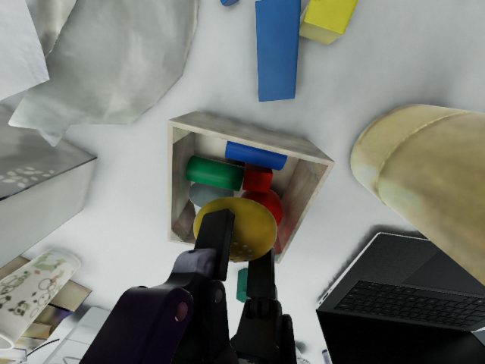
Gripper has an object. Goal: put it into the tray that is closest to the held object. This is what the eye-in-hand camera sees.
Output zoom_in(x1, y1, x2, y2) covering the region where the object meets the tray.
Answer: zoom_in(80, 30, 380, 330)
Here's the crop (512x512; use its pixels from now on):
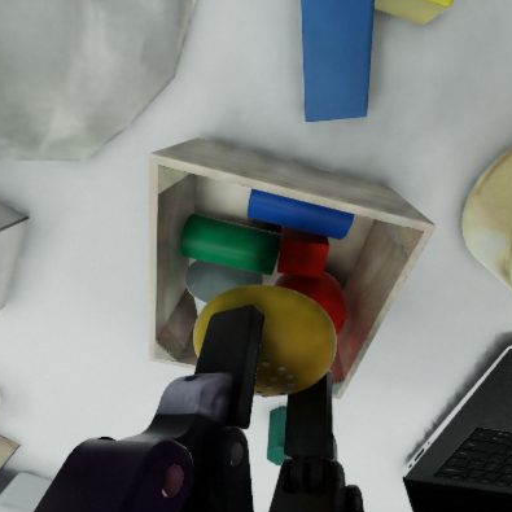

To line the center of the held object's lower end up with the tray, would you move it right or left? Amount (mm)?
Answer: 0.8 mm left

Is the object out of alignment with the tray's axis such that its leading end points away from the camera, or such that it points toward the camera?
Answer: Toward

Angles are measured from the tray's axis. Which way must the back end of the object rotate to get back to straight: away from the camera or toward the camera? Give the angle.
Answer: Toward the camera, 8°

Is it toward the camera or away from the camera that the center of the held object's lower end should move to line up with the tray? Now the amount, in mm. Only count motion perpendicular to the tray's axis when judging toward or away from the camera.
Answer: 0.3 mm toward
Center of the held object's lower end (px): (266, 332)
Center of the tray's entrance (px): (267, 305)
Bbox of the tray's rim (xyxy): [154, 164, 427, 394]
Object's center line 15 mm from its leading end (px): (262, 360)
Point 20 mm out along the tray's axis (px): (264, 332)
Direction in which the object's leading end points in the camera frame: [0.07, -0.61, 0.79]
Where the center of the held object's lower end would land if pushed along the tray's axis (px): (269, 306)
